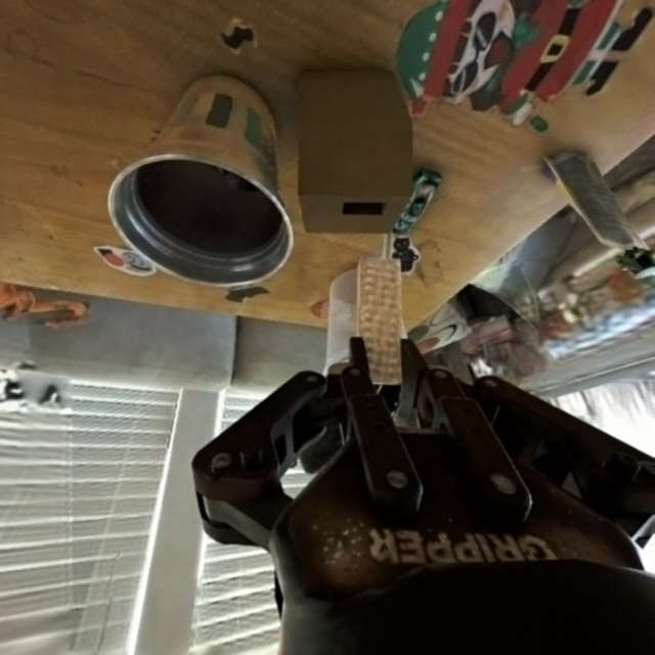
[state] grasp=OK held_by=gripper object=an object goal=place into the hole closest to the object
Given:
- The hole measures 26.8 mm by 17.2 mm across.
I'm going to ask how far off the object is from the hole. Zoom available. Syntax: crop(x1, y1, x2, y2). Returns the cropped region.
crop(210, 140, 490, 420)
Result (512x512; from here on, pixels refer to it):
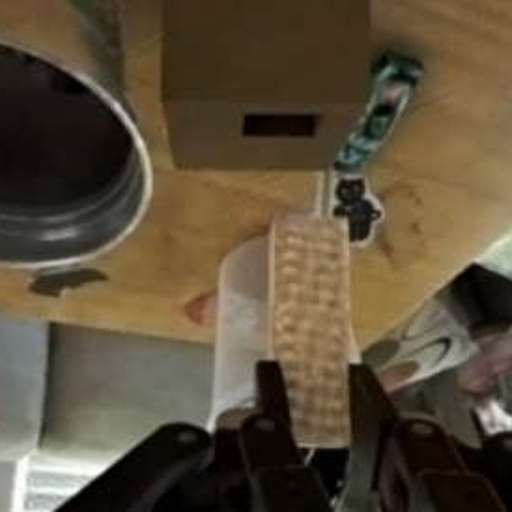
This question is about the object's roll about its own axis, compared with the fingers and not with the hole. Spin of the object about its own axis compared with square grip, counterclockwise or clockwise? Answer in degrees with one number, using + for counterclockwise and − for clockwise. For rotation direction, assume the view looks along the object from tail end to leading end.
-1
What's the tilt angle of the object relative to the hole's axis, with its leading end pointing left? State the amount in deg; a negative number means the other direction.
0
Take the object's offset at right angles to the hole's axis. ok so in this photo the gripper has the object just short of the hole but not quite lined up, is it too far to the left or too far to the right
too far to the right
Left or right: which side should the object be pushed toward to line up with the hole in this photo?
left
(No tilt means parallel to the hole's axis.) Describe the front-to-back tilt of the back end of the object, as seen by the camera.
Leaning toward the camera
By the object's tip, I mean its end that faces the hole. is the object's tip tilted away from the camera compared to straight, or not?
yes
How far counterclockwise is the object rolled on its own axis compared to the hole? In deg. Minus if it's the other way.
-1
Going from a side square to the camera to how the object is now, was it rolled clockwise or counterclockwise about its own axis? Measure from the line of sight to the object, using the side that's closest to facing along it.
clockwise
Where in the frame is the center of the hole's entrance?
[281, 125]
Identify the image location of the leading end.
[307, 224]
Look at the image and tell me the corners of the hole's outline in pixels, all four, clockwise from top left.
[244, 113], [324, 114], [314, 136], [241, 136]
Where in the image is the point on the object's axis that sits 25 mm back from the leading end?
[307, 293]
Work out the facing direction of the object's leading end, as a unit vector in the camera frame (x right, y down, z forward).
[0.04, -0.97, 0.22]
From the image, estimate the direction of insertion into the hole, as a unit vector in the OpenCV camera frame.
[0.01, -1.00, 0.05]
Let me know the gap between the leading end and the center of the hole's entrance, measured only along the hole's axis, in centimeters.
3.57
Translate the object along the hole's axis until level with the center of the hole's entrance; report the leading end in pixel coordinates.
[307, 122]
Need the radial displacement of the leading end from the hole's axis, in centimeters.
0.93
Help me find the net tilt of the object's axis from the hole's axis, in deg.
10
